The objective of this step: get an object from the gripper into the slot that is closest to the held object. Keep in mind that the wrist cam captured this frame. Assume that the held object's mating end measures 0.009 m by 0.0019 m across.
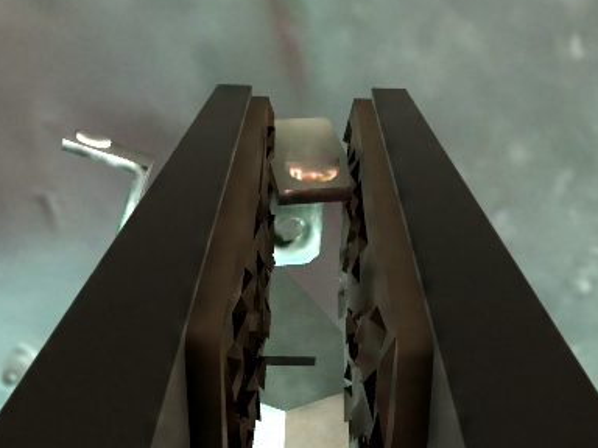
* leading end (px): (285, 260)
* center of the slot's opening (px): (282, 360)
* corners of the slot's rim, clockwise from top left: (248, 355), (315, 356), (317, 366), (247, 364)
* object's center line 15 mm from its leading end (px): (291, 171)
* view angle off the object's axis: 49°
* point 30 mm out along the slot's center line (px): (291, 153)
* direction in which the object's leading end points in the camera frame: [-0.06, 0.80, 0.59]
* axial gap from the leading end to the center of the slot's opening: 13.9 mm
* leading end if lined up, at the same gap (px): (286, 269)
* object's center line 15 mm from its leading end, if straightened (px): (290, 155)
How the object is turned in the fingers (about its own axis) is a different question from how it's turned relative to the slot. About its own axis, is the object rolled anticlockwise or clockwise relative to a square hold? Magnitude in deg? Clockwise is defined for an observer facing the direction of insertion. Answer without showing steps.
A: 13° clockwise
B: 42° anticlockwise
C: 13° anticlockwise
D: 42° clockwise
C
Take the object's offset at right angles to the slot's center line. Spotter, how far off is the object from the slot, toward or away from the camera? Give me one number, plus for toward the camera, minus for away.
-3.4 mm
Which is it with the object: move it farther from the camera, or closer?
Move it closer to the camera, 3.4 mm.
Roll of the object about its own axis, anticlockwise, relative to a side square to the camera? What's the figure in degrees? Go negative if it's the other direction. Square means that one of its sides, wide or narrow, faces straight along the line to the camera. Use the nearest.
13
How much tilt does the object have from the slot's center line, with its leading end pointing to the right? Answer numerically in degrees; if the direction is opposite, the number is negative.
-1
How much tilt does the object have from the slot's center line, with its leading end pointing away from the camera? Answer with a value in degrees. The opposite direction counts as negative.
20
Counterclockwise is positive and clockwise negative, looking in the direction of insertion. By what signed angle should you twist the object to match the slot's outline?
-9°
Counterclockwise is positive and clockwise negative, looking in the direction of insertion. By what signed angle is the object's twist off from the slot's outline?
+9°
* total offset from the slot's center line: 3.4 mm
